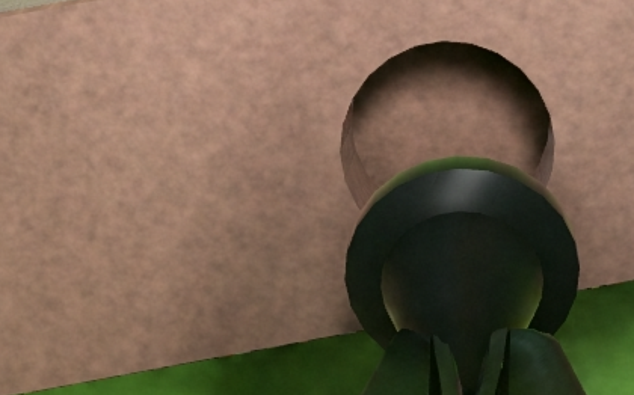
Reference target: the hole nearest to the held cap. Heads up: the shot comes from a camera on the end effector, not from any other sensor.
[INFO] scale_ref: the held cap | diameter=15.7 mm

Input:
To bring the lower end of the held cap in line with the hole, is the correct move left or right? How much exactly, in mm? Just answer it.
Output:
1.7 mm left
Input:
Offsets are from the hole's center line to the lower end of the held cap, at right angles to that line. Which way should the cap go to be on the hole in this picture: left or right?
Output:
left
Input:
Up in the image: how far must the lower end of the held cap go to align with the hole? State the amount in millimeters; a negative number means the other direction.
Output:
1.8
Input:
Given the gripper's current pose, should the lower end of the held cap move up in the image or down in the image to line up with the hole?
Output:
up
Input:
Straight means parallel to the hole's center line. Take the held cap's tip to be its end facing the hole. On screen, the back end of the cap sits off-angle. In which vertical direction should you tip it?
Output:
Up
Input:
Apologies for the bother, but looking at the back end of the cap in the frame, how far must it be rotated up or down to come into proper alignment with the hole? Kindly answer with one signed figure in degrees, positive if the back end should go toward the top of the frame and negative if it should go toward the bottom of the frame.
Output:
+15°
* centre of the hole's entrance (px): (447, 147)
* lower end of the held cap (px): (463, 251)
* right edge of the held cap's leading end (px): (577, 250)
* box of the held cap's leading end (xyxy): [348, 148, 577, 350]
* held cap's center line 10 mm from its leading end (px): (460, 340)
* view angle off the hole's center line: 14 degrees
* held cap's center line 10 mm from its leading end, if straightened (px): (460, 302)
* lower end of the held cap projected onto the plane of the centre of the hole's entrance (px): (467, 168)
